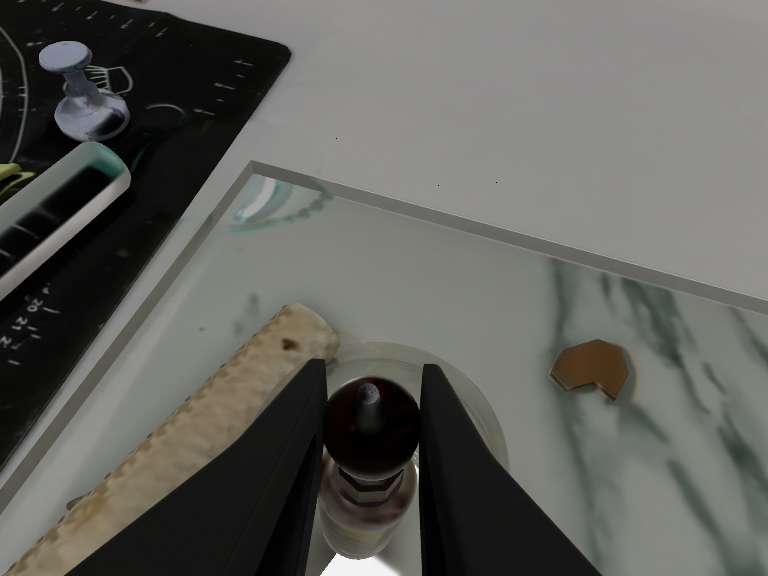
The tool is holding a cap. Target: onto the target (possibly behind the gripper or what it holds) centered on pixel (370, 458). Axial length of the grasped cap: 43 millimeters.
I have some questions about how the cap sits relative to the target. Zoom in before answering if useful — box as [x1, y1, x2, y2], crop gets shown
[270, 270, 530, 530]
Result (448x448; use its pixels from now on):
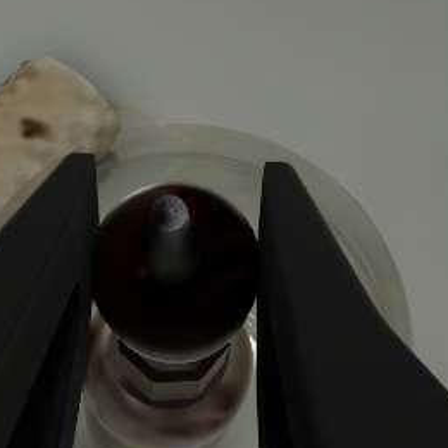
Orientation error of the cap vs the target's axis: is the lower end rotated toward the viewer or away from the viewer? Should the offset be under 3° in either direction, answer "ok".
Away
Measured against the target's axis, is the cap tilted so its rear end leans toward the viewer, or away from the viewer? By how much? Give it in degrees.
11° toward
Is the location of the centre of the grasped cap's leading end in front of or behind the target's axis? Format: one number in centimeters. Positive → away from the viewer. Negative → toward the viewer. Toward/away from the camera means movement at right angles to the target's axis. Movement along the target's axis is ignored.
0.40
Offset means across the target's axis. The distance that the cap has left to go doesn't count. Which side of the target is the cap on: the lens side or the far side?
the far side
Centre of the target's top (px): (173, 324)
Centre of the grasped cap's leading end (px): (176, 282)
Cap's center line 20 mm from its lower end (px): (173, 256)
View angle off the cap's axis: 8°
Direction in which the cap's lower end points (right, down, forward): [0.00, 0.40, 0.92]
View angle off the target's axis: 16°
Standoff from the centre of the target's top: 0.50 cm
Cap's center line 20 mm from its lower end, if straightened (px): (185, 224)
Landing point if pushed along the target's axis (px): (174, 294)
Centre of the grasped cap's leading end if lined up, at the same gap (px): (175, 313)
